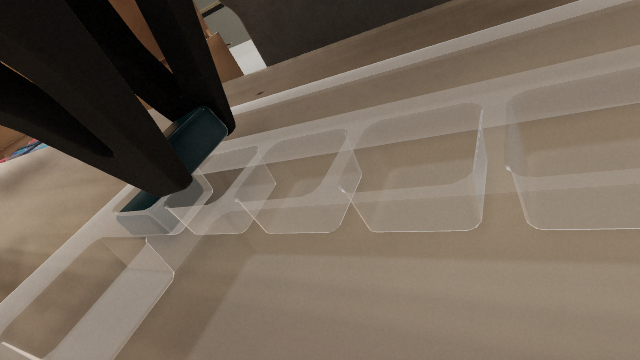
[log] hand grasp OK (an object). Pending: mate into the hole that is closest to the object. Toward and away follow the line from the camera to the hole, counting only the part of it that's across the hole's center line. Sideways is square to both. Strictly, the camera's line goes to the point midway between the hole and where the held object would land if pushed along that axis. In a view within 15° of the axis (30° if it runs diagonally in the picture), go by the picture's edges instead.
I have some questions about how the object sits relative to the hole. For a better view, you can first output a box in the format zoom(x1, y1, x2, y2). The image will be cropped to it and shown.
zoom(130, 110, 330, 310)
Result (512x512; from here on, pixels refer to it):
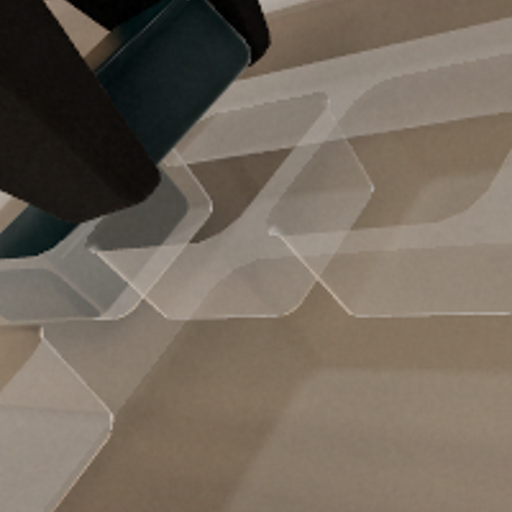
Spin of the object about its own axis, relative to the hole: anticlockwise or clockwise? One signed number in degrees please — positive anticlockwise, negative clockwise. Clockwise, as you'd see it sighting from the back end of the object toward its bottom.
-11
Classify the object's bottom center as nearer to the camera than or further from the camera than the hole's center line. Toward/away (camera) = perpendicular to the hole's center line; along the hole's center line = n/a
Further
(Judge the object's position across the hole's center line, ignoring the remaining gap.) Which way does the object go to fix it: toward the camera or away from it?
Toward the camera, 2.3 mm.
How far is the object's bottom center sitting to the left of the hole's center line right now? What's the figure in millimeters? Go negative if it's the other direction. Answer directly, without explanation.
1.5
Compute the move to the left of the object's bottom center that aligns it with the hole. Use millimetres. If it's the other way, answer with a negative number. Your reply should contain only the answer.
-1.5
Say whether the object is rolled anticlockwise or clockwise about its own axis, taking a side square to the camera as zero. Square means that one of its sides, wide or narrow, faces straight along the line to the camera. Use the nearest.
Anticlockwise
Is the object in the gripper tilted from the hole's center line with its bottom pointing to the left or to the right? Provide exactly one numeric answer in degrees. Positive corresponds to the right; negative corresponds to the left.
8
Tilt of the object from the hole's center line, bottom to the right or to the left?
Right
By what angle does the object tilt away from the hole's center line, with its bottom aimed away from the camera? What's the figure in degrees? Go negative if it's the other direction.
-7
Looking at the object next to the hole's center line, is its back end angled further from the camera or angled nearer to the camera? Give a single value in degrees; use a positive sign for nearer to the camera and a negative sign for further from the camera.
-7
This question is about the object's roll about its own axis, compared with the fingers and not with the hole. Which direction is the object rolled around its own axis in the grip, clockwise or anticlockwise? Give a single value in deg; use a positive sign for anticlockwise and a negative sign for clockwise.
-9
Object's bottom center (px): [161, 135]
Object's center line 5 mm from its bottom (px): [124, 101]
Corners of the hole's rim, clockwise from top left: [197, 118], [338, 90], [220, 239], [74, 251]
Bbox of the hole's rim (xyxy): [74, 90, 338, 251]
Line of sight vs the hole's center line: 69°
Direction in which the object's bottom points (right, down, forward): [0.59, 0.68, 0.44]
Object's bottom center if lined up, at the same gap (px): [177, 132]
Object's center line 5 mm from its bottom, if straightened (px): [130, 97]
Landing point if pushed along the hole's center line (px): [191, 172]
